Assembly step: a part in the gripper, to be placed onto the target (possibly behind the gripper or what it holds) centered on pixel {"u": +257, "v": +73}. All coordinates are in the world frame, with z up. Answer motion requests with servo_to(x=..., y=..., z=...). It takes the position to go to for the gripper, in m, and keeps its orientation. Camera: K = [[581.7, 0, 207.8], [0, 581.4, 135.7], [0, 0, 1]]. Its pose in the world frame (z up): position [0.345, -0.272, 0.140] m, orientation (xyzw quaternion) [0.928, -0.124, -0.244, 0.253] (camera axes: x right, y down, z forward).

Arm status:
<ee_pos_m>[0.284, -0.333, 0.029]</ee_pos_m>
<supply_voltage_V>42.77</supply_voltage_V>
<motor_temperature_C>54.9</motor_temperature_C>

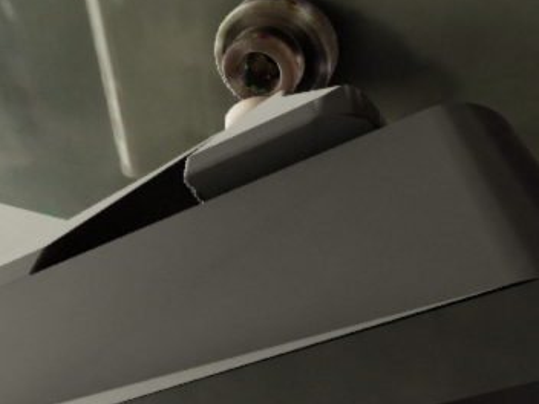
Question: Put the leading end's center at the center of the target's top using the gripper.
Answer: servo_to(x=0.285, y=-0.324, z=0.024)
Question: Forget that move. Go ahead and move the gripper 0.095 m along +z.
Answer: servo_to(x=0.284, y=-0.333, z=0.124)
